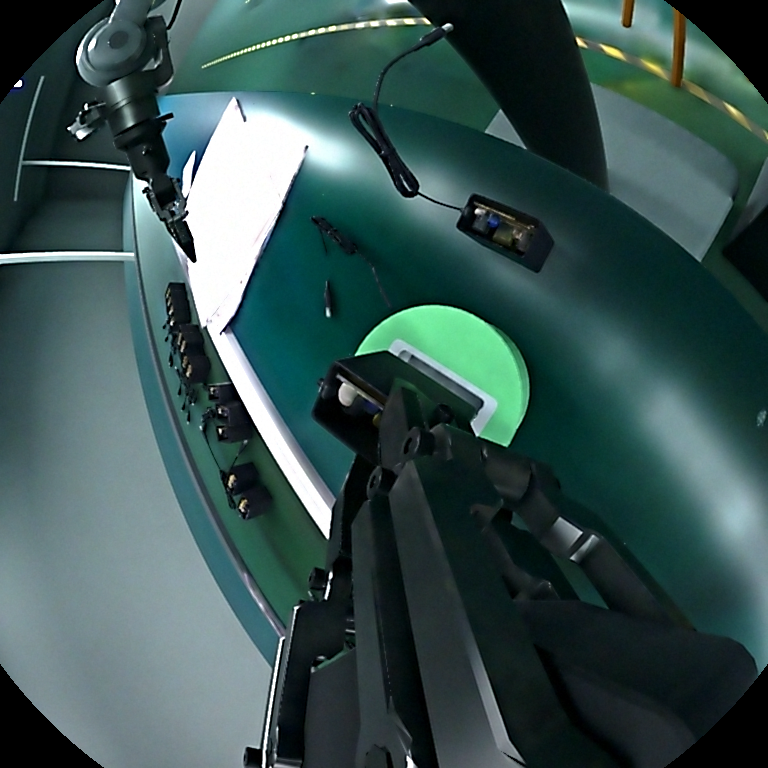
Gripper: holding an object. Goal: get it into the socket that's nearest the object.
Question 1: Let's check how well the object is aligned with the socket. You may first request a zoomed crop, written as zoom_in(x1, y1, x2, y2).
zoom_in(340, 290, 530, 480)
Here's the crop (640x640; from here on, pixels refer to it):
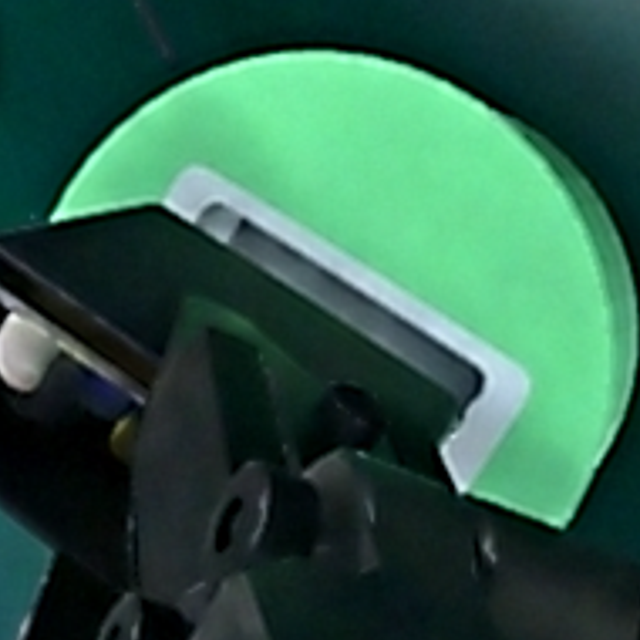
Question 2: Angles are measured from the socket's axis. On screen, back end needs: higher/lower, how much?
Higher, 8.3°
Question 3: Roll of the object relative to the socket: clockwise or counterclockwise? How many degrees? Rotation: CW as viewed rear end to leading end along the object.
Clockwise, 0.1°
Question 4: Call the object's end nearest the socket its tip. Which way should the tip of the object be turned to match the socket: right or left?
Left
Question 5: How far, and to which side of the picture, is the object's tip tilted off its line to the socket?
7.0° to the right
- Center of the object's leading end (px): [259, 376]
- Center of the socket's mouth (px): [300, 360]
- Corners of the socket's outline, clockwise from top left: [210, 195], [492, 375], [390, 529], [122, 346]
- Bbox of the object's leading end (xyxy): [74, 193, 471, 558]
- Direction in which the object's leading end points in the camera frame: [0.45, -0.18, 0.87]
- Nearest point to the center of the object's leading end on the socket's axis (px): [259, 375]
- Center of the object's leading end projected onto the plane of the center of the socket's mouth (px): [301, 361]
